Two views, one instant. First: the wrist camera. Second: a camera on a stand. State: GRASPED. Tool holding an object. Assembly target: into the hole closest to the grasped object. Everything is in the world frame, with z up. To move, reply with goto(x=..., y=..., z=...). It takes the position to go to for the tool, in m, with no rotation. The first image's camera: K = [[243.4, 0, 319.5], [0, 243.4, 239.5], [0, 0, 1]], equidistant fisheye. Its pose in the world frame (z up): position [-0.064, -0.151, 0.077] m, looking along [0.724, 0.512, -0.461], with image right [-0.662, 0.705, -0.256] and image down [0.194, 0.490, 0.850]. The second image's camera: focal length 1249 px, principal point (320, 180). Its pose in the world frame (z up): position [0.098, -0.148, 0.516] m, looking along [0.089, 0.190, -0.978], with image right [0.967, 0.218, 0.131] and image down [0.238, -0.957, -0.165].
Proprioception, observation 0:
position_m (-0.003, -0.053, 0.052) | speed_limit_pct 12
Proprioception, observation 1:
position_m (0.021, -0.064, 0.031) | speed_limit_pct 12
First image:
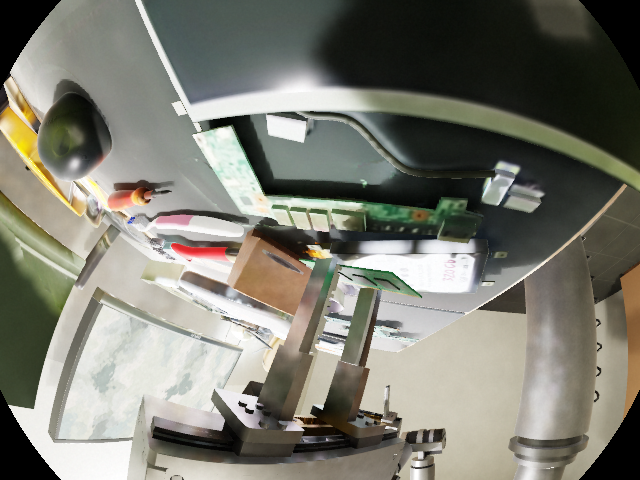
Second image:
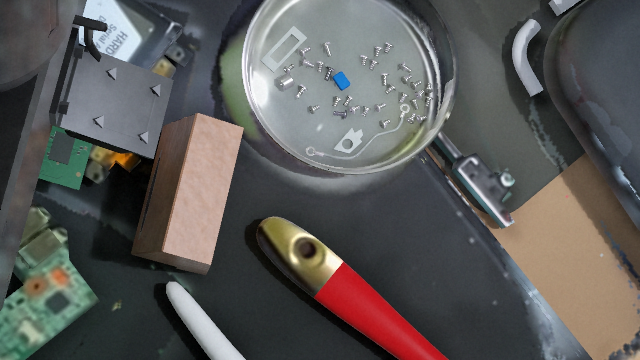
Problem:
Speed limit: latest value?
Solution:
12%

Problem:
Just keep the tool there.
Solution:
goto(x=0.021, y=-0.064, z=0.031)

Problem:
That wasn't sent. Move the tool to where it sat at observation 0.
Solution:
goto(x=-0.003, y=-0.053, z=0.052)
